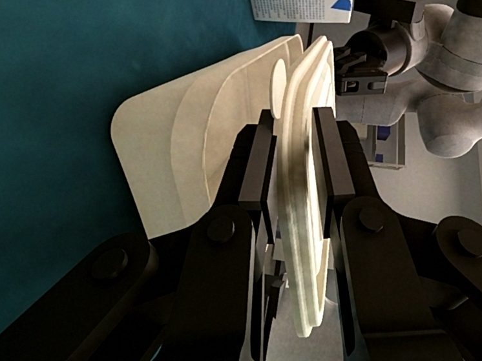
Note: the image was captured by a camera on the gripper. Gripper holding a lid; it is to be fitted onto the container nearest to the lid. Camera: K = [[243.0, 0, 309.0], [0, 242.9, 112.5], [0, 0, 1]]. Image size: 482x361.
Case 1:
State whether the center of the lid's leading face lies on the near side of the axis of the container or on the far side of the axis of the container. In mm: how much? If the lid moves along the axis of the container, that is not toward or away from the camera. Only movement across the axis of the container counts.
Can't tell exactly from this view: somewhere between 14.0 mm to the near side and 1.0 mm to the near side. I'd look again from closer, or from another side.
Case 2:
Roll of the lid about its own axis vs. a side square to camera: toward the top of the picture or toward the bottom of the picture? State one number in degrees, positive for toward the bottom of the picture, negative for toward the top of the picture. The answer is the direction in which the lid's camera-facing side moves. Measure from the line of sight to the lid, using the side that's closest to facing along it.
28
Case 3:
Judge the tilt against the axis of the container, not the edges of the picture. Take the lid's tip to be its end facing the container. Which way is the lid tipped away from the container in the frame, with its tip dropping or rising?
dropping
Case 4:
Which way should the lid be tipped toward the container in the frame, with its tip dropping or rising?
rising
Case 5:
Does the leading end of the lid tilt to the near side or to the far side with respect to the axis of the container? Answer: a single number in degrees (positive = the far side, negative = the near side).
2
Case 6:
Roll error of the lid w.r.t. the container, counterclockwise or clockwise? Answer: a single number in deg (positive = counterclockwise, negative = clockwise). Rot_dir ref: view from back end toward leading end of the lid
-2
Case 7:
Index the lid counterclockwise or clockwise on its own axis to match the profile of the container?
counterclockwise
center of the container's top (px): [280, 135]
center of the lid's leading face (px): [316, 139]
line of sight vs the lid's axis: 83 degrees
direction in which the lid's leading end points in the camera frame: [-0.99, 0.01, 0.16]
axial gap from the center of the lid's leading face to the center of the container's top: 28.4 mm
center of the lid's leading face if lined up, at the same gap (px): [317, 139]
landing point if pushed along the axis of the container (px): [277, 135]
